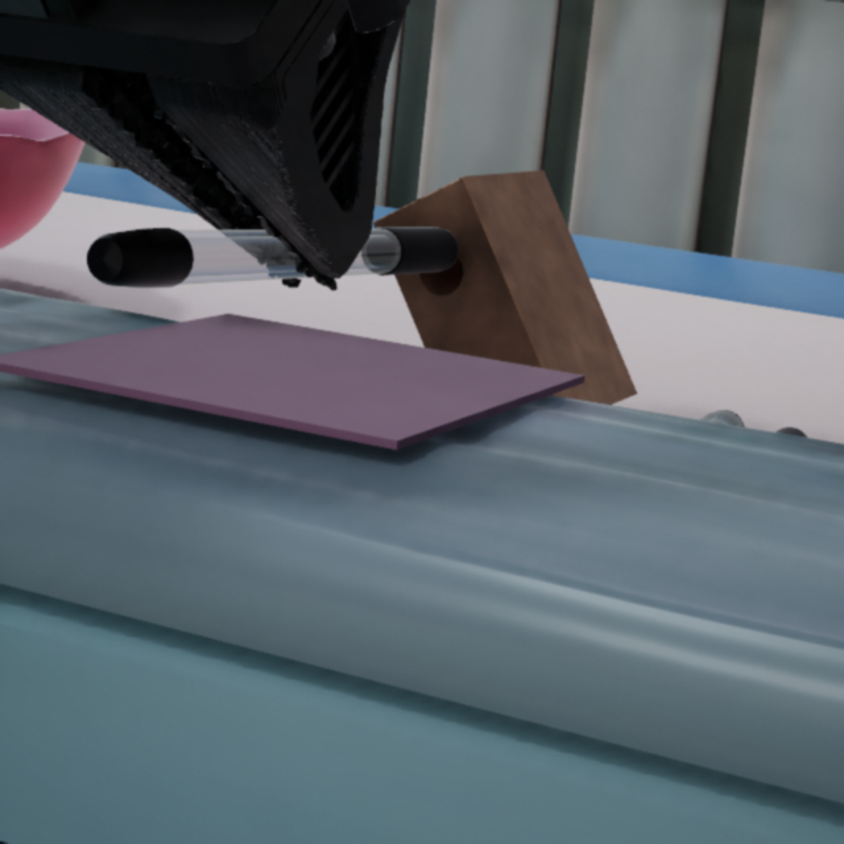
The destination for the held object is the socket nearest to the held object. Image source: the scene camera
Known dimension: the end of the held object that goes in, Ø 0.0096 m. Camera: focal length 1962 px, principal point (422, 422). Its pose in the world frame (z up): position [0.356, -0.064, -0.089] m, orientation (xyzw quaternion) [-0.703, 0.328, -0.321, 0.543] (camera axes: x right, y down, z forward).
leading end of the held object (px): (441, 249)
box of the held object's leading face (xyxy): [422, 227, 461, 270]
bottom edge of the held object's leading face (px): (444, 270)
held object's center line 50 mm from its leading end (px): (330, 252)
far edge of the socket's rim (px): (419, 275)
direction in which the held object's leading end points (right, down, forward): [0.43, -0.09, 0.90]
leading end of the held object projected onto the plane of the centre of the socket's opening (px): (443, 249)
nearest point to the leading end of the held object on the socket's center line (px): (438, 272)

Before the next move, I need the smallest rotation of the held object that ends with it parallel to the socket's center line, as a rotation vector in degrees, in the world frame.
[1, -3, 0]

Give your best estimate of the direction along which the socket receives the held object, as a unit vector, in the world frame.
[0.99, 0.17, 0.00]

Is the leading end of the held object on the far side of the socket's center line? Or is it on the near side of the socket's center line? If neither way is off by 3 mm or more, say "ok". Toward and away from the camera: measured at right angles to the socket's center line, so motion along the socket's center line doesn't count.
ok

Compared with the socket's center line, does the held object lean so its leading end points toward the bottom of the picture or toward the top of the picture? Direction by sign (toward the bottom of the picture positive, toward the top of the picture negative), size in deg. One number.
3

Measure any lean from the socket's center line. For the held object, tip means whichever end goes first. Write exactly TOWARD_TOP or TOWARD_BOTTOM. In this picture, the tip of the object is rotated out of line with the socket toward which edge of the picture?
TOWARD_BOTTOM

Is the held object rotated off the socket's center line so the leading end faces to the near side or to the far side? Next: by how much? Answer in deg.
far side, 1°

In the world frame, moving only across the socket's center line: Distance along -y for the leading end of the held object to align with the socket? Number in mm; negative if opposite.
-0.1
